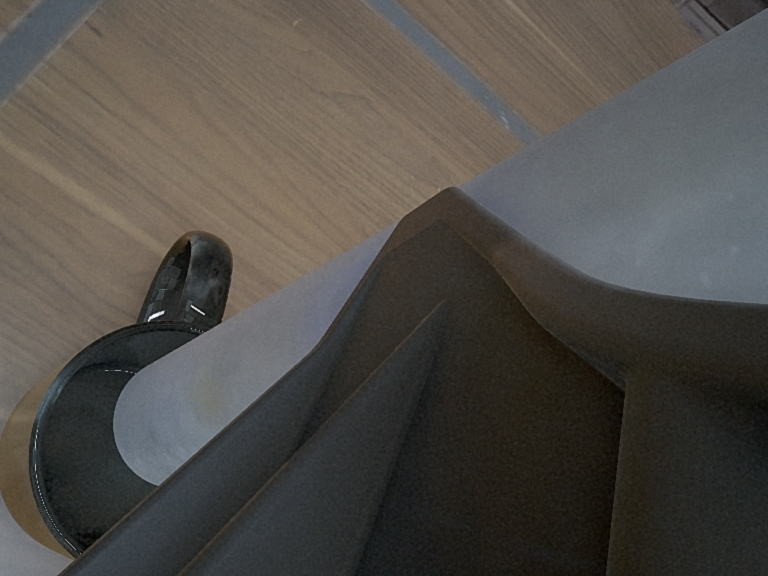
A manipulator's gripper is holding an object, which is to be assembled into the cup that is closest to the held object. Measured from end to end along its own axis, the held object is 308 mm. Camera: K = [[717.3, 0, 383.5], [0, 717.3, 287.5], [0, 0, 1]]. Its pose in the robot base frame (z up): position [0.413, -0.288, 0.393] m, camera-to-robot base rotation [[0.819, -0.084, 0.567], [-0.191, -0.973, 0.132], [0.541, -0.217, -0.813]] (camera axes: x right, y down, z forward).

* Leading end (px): (179, 421)
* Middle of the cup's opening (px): (171, 446)
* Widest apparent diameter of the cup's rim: 250 px
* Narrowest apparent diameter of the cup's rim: 234 px
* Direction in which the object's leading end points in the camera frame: [-0.55, 0.25, 0.80]
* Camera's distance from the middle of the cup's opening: 27.2 cm
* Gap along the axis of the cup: 5 mm
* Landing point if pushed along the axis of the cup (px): (175, 422)
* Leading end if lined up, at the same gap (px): (175, 445)

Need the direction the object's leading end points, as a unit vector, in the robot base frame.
[-0.02, -0.03, -1.00]

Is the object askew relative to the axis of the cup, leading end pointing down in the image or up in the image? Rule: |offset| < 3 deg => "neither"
neither

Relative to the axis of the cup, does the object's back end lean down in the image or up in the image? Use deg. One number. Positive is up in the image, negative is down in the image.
2

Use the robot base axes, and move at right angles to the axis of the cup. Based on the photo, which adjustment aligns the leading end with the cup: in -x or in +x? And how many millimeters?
3 mm -x

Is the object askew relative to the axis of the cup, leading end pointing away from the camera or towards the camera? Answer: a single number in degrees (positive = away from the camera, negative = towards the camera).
-1

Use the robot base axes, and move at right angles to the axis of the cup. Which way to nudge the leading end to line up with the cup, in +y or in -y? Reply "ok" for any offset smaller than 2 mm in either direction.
-y

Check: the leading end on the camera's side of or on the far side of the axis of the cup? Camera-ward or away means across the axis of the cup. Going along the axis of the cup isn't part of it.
Far side

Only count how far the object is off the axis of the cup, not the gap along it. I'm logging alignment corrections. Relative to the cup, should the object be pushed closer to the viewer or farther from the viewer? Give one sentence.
It should be pushed closer to the viewer.
